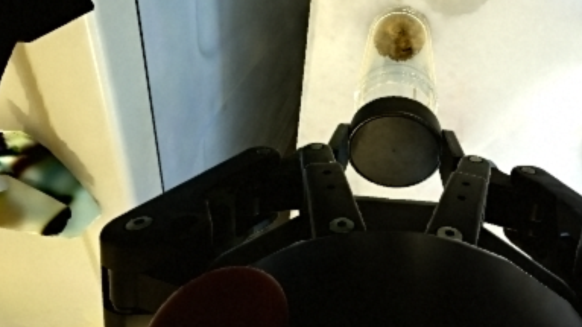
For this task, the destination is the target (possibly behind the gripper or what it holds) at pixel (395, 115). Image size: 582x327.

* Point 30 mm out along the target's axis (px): (391, 156)
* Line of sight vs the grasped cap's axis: 38°
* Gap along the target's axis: 3 mm
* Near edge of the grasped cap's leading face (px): (398, 95)
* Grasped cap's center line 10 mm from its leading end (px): (394, 147)
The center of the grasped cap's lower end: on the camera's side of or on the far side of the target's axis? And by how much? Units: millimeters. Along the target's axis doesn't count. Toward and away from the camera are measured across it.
11 mm to the far side
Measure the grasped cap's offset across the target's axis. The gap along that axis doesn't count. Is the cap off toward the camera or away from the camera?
away from the camera
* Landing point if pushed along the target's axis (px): (395, 131)
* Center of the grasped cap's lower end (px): (395, 134)
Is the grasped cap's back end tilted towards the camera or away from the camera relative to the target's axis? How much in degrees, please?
3° towards
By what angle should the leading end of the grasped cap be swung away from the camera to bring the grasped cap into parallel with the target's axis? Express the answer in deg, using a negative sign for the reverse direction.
-3
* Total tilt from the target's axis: 3°
